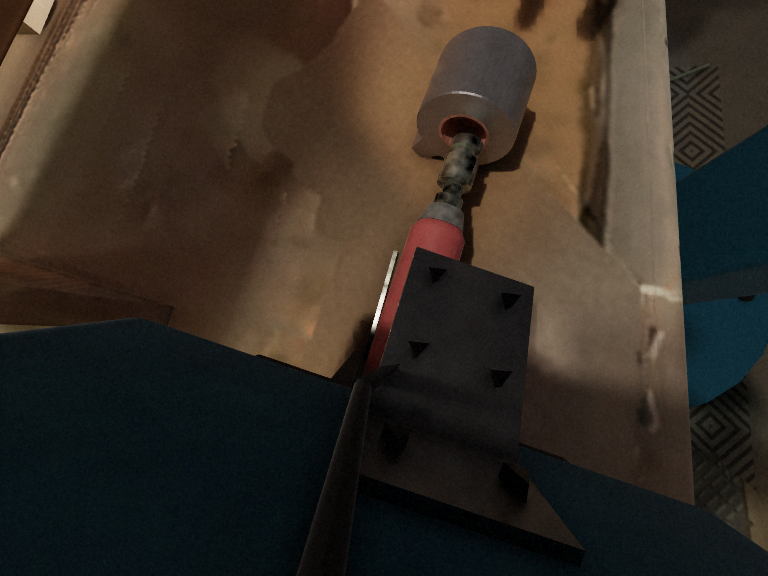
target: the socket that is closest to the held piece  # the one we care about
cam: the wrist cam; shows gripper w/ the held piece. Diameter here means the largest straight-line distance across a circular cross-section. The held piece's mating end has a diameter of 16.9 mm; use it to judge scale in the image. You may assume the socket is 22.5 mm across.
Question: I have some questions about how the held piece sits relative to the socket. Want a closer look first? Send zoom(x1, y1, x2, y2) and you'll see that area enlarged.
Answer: zoom(370, 80, 540, 250)
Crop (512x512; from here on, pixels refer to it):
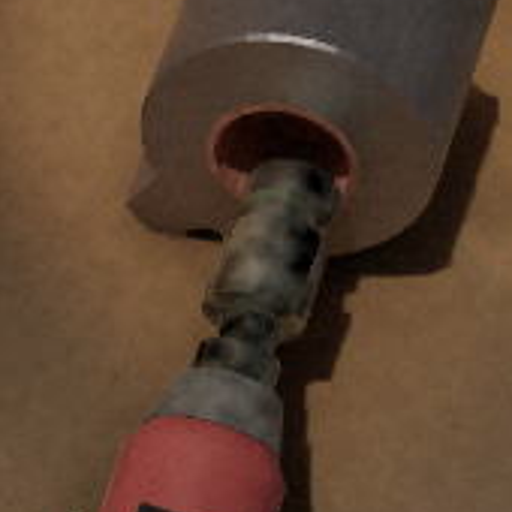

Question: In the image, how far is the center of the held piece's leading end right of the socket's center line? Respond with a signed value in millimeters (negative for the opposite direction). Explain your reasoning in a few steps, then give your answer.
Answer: Leading end at [296, 183], socket at [280, 163]
Gap along the axis ≈ 1.8 mm
Pushed straight in, it lands at [299, 173]
Its miss has a component of 21.0 px right
Scale that way ≈ 6.12 px/mm
Offset = 21.0 / 6.12 = 3.4 mm
So: 3.4

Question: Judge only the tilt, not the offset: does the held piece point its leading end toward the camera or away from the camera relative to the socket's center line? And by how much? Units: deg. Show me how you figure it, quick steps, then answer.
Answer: Leading end at [296, 183]
30 mm back along its center line: [240, 352]
If it were straight, that would be at [237, 346]
The difference has a component of 6.0 px away from the camera
At about 2.99 px/mm, that's 6.0 / 2.99 = 2.0 mm
Its tail end leans asin(2.0 / 30) = 4° that way, so its leading end points toward the camera
So: 4 degrees toward
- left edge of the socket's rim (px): [214, 143]
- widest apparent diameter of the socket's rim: 138 px
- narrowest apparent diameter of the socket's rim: 95 px
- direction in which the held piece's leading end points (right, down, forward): [0.32, -0.95, 0.05]
